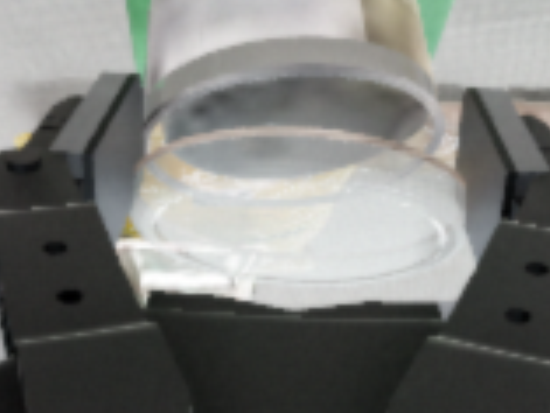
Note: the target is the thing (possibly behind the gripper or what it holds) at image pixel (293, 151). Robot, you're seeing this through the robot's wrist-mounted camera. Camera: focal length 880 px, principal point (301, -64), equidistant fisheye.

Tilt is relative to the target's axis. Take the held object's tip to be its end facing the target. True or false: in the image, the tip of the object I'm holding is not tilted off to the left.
True
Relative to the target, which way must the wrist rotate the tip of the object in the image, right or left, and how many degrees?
Left, 8 degrees
